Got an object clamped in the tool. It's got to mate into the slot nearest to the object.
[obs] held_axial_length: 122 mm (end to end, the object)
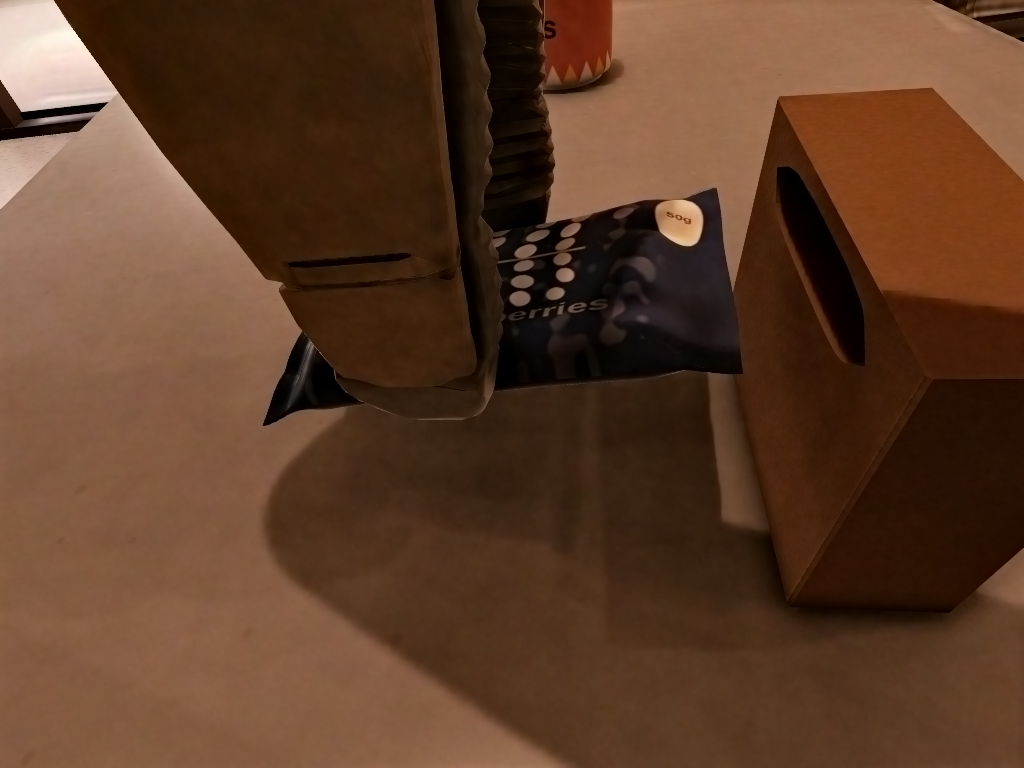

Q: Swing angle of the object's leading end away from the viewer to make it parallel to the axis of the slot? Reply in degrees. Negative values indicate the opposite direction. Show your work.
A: If it were straight, the object would be seen about 77° from end-on
It's seen about 88° from end-on
Its tail end leans 88 - 77 = 11° away from the viewer, so its leading end points toward the viewer
So: +11
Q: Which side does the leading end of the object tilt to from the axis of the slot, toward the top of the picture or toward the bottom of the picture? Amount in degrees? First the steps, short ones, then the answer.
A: Leading end at (730, 265)
50 mm back along its center line: (520, 295)
If it were straight, that would be at (510, 270)
The difference has a component of 26.3 px toward the bottom of the picture
At about 4.16 px/mm, that's 26.3 / 4.16 = 6.3 mm
Its tail end leans asin(6.3 / 50) = 7° that way, so its leading end points toward the top of the picture
So: 7° up
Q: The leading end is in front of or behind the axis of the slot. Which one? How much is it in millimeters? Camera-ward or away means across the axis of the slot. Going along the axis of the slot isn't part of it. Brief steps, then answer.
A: Leading end at (730, 265), slot at (812, 251)
Gap along the axis ≈ 15.0 mm
Pushed straight in, it lands at (800, 263)
Its miss has a component of 11.4 px away from the viewer
Scale that way ≈ 1.7 px/mm
Offset = 11.4 / 1.7 = 6.7 mm
So: 6.7 mm behind
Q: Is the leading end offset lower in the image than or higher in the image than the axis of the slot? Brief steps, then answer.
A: Leading end at (730, 265), slot at (812, 251)
Gap along the axis ≈ 15.0 mm
Pushed straight in, it lands at (800, 263)
Its miss has a component of 11.5 px toward the bottom of the picture
Scale that way ≈ 4.73 px/mm
Offset = 11.5 / 4.73 = 2.4 mm
So: Lower
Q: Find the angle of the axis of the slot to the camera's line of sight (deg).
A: 70
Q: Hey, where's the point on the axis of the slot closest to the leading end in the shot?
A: (738, 253)
